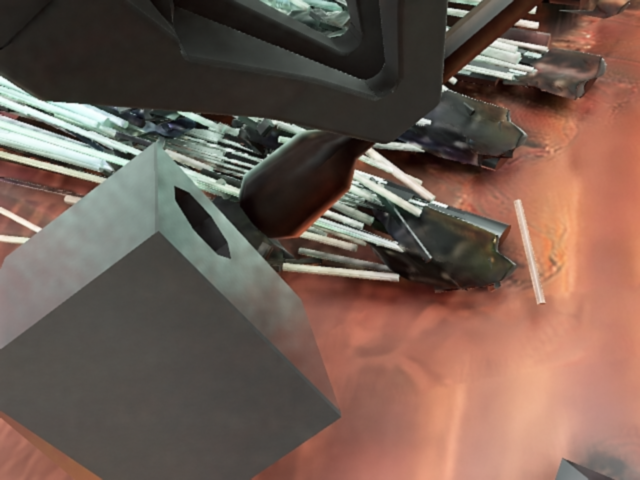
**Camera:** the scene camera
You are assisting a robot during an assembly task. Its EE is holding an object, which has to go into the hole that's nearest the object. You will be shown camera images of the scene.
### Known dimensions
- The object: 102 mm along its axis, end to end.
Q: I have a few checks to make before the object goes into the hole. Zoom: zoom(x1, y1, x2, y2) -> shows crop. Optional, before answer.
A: zoom(120, 40, 390, 310)
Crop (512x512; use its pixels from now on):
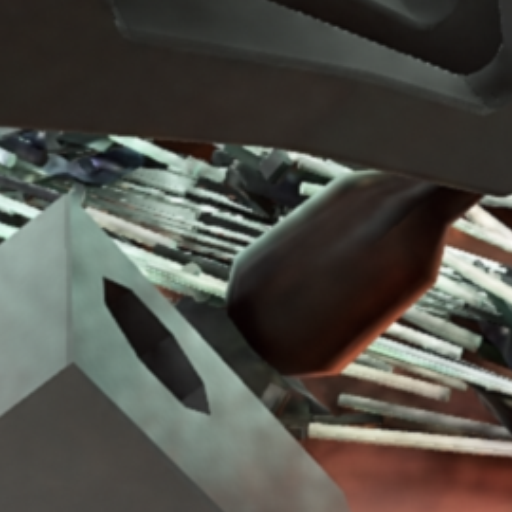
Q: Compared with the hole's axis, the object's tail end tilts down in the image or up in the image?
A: up
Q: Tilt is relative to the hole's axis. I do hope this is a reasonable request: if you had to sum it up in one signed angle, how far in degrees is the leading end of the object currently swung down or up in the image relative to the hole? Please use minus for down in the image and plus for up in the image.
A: -4°
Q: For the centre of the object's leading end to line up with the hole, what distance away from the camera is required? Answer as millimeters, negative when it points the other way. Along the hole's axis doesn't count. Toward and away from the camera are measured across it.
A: 4.8
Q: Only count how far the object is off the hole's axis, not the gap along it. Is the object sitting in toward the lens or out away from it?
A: in
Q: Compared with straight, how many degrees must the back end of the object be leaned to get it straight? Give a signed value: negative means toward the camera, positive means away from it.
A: +4°
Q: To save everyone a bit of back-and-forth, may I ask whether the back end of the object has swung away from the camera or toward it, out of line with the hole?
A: Toward
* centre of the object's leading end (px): [260, 338]
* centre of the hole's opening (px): [157, 346]
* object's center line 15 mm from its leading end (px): [359, 254]
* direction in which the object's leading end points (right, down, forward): [-0.76, 0.62, 0.20]
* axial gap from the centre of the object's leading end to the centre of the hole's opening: 11.4 mm
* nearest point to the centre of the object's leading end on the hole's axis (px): [232, 289]
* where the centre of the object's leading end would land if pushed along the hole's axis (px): [182, 395]
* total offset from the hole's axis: 8.0 mm
